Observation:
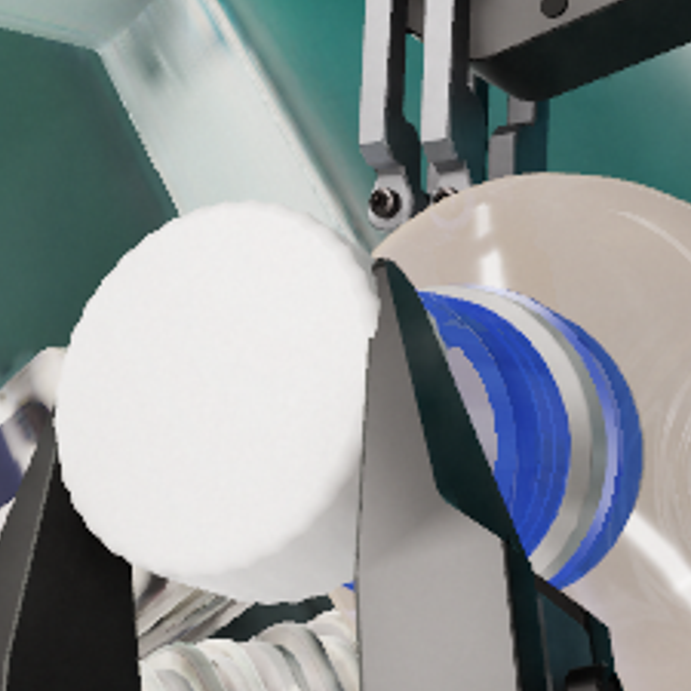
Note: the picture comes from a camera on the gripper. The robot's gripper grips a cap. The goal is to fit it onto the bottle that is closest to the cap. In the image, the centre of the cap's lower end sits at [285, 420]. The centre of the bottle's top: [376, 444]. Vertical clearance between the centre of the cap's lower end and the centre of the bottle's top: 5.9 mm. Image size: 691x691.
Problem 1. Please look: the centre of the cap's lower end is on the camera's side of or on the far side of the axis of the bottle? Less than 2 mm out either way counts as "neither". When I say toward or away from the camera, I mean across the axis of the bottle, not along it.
far side
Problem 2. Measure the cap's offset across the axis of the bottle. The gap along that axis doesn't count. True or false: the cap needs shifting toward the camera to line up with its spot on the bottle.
True
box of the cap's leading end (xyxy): [137, 248, 455, 604]
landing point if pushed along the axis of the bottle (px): [318, 422]
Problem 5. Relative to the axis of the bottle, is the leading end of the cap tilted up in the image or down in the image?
down
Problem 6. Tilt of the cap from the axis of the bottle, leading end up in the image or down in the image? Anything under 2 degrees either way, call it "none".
down
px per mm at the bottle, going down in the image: 10.0
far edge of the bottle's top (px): [255, 437]
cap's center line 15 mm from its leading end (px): [203, 379]
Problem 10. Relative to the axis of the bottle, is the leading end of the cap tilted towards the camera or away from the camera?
away
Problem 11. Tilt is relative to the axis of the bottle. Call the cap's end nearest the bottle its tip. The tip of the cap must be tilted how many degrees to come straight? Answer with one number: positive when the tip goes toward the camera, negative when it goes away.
+3.4°
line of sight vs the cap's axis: 34.5 degrees
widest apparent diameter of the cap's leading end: 366 px
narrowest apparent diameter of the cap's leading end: 304 px
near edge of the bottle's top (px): [515, 452]
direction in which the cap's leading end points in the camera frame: [0.58, 0.31, 0.76]
